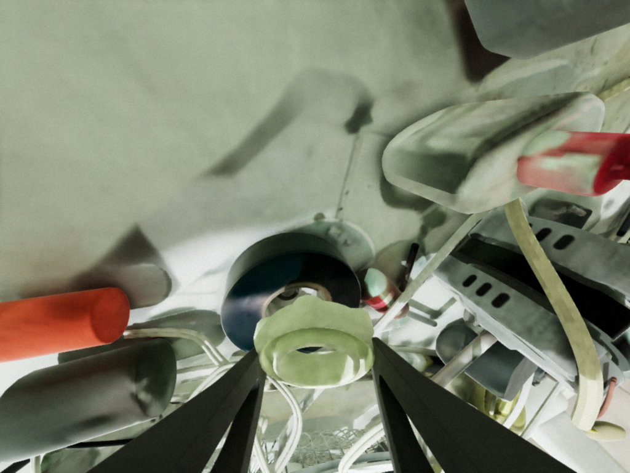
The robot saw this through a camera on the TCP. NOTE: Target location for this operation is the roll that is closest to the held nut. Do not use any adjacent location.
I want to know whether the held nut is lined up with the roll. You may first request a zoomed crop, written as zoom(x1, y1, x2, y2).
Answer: zoom(180, 170, 460, 450)
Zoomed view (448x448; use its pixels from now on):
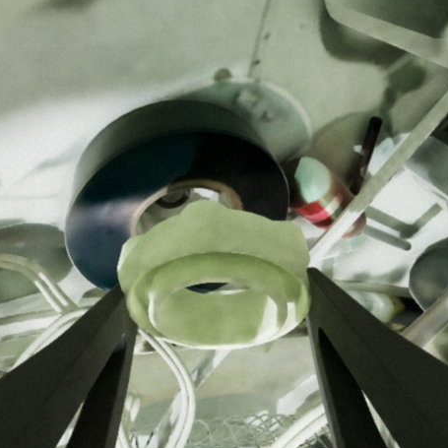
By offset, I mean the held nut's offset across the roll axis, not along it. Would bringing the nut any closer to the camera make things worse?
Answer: Yes
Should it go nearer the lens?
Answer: No
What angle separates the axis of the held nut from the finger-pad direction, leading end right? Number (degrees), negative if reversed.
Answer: 0
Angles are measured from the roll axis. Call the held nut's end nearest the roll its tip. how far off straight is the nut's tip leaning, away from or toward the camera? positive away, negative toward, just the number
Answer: -3°
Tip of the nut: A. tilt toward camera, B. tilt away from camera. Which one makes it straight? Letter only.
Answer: B
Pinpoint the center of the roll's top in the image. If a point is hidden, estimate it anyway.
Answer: x=185, y=228
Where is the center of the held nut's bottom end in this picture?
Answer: x=217, y=265
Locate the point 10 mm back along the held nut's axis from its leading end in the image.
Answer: x=218, y=300
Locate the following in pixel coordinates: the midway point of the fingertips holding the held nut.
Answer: x=220, y=289
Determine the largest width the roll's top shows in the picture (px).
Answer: 233
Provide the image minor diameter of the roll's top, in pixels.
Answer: 165
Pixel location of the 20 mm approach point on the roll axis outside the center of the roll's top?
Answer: x=197, y=279
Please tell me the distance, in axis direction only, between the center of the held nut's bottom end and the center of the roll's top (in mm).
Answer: 20
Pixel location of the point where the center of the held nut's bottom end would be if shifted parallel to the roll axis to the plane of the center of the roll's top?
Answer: x=202, y=215
